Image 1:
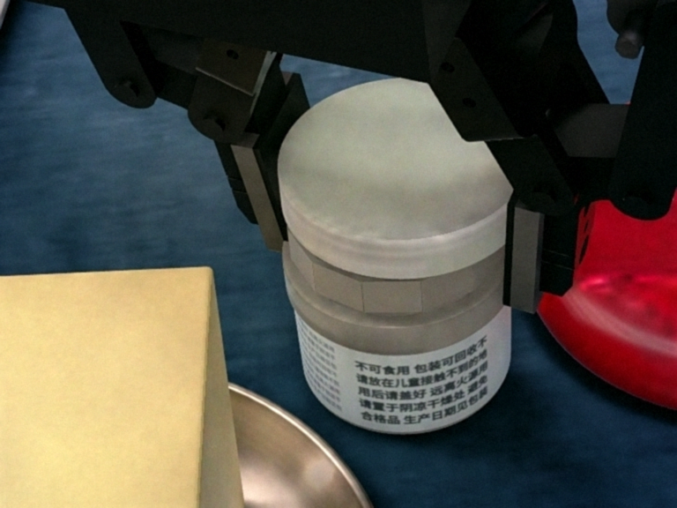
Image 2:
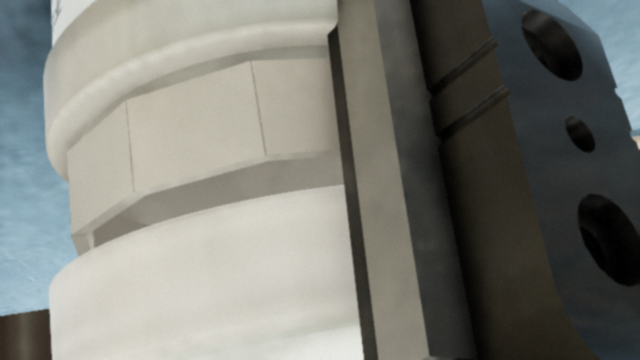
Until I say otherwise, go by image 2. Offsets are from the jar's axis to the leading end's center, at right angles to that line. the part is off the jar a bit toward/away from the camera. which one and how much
away, 2 mm
